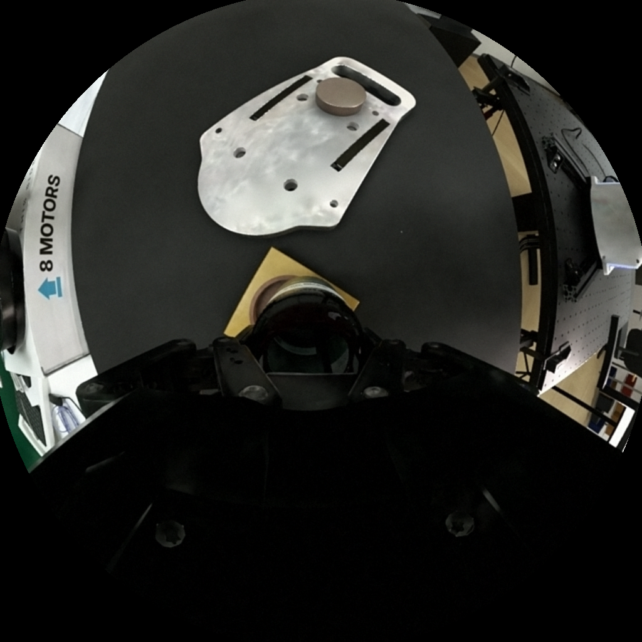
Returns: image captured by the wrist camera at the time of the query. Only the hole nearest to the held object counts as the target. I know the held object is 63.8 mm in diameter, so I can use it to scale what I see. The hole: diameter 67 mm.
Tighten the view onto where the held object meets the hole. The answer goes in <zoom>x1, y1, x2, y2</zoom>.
<zoom>180, 200, 390, 410</zoom>
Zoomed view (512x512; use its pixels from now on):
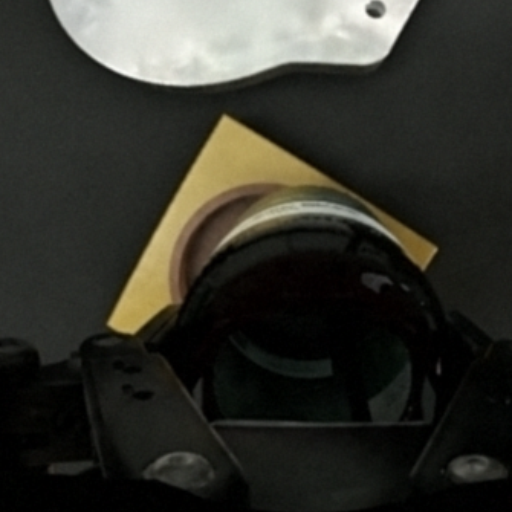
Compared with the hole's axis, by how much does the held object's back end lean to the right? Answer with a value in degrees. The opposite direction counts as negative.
+0.3
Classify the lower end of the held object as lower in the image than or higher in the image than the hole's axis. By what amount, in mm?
Higher, 5 mm
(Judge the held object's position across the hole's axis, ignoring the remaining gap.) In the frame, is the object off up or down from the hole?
up
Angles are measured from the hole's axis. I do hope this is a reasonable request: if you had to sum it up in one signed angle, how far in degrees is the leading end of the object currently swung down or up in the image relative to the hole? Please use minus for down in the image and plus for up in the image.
+4.6°
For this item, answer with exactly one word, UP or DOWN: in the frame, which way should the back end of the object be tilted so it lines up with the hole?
UP
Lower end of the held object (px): (308, 269)
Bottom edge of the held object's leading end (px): (309, 345)
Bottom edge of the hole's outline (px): (267, 365)
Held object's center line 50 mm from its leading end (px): (309, 312)
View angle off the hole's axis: 11.5°
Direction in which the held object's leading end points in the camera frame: [-0.07, -0.29, 0.96]
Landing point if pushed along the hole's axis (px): (308, 267)
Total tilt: 4.6°
